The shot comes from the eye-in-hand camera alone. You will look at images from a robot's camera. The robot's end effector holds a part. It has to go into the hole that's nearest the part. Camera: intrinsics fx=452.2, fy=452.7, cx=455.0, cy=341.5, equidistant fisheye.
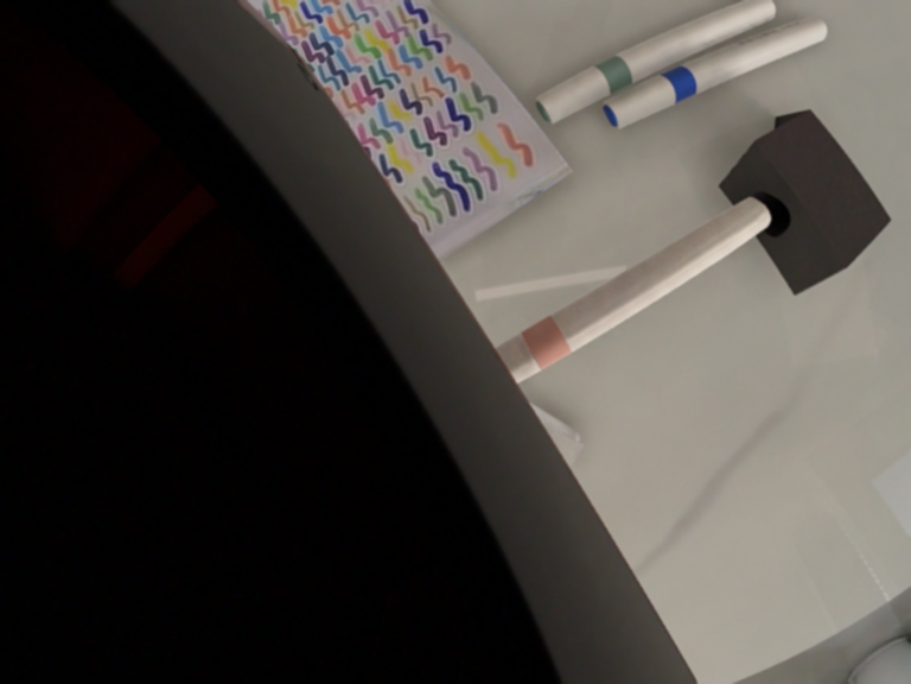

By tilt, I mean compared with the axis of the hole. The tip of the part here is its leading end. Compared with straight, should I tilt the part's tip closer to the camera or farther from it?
Farther from the camera.
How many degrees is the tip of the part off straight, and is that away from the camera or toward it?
11°, toward the camera
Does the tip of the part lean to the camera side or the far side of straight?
It leans to the camera side, by 11°.
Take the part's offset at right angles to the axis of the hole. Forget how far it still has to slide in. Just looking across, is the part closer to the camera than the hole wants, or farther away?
closer
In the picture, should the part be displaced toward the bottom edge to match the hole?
Yes
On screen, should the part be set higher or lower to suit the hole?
lower
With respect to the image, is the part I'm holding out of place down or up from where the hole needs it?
up
